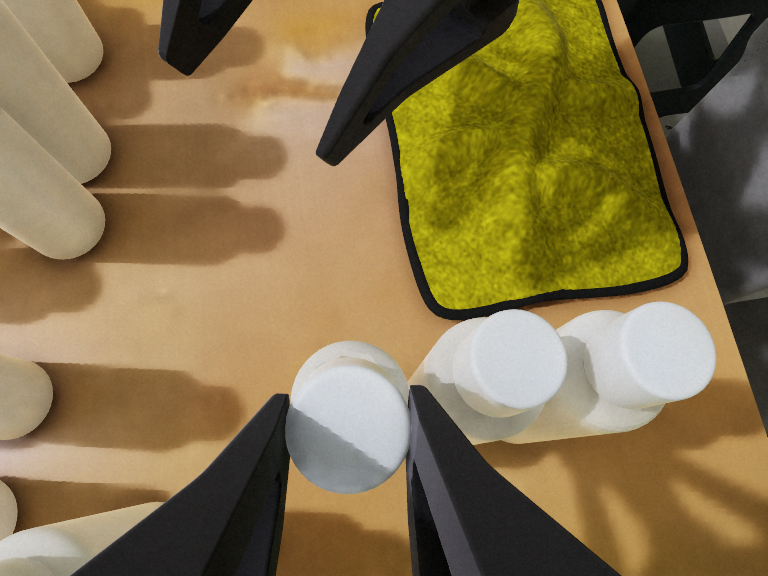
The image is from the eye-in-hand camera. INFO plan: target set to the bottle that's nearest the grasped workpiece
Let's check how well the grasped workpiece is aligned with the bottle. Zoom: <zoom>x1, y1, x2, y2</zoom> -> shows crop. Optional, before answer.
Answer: <zoom>250, 316, 510, 576</zoom>
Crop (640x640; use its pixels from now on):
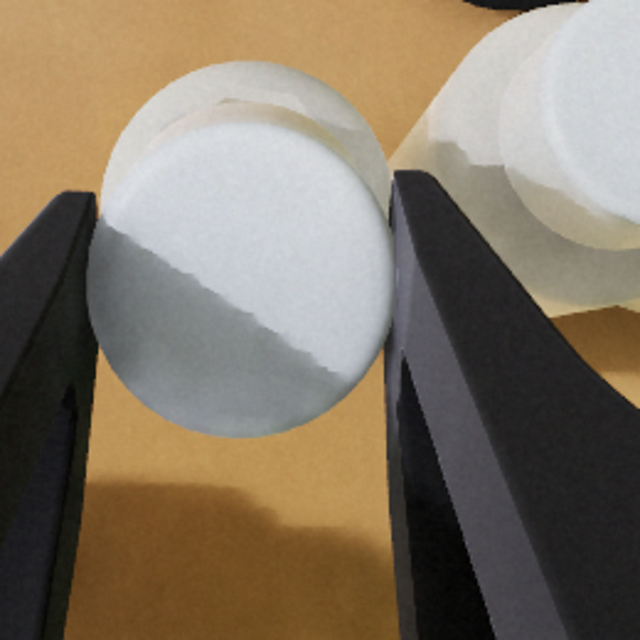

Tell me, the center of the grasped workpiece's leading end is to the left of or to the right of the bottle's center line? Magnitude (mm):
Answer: 0 mm

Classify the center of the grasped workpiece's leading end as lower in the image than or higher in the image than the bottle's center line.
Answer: Lower

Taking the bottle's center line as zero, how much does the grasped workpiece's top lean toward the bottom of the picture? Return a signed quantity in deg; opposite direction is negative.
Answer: 13

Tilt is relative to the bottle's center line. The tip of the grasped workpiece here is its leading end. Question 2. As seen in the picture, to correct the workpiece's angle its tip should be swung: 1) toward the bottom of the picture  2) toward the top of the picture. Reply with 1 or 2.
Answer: 1
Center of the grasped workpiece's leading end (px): (245, 235)
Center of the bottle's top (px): (245, 178)
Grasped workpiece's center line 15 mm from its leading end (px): (243, 263)
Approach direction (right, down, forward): [-0.05, 0.28, 0.96]
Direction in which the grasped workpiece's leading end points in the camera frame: [-0.05, 0.06, 1.00]
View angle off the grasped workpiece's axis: 9°

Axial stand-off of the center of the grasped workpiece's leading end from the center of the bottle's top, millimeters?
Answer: Unclear from nearly end-on: probably 0 to 13 mm. A side view would help.
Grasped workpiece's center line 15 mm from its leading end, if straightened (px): (243, 223)
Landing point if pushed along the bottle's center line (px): (246, 240)
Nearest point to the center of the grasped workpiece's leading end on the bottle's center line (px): (244, 168)
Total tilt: 13°
